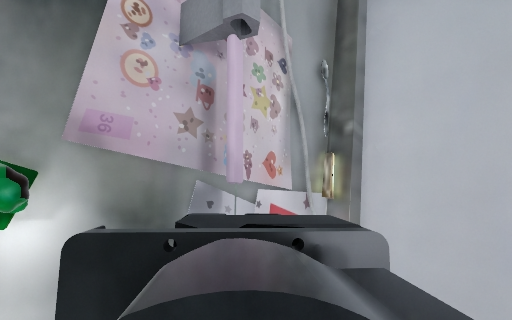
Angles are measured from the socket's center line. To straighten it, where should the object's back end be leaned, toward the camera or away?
It should be leaned away from the camera.
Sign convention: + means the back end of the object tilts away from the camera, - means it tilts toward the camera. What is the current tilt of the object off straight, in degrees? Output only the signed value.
-2
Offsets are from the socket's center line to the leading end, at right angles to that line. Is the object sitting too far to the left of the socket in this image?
Yes
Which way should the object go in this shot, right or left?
It should go right.
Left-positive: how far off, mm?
4 mm
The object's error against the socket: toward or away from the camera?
Away
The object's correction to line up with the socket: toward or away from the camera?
Toward
